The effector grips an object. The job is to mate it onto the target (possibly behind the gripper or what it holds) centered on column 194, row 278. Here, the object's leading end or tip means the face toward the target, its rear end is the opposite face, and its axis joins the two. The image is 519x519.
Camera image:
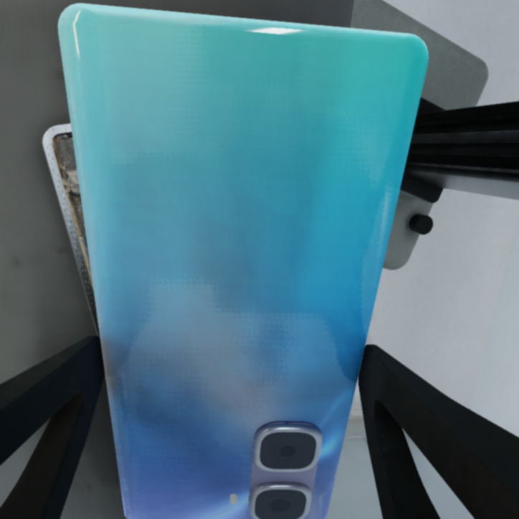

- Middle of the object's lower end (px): (235, 348)
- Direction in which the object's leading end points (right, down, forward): [-0.04, -0.44, 0.90]
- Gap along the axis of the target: 30 mm
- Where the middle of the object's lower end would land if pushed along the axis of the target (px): (222, 308)
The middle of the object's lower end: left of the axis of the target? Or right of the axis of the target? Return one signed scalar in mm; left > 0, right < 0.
-7
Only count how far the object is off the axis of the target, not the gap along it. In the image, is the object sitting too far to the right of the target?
Yes
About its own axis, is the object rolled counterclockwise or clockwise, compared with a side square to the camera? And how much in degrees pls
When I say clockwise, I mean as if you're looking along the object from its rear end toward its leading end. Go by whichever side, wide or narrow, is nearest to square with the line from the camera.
Counterclockwise, 1°
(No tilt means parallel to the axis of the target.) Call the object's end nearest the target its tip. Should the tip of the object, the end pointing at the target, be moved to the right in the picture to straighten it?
No
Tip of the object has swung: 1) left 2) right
2
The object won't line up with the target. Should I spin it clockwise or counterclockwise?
Spin it 11° counterclockwise.
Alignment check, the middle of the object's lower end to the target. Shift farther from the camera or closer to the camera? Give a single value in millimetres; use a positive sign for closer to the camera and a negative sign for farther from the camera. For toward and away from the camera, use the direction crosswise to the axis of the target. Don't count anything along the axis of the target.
13
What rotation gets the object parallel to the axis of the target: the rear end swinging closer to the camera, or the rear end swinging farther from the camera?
Closer
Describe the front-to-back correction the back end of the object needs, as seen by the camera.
Leaning toward the camera
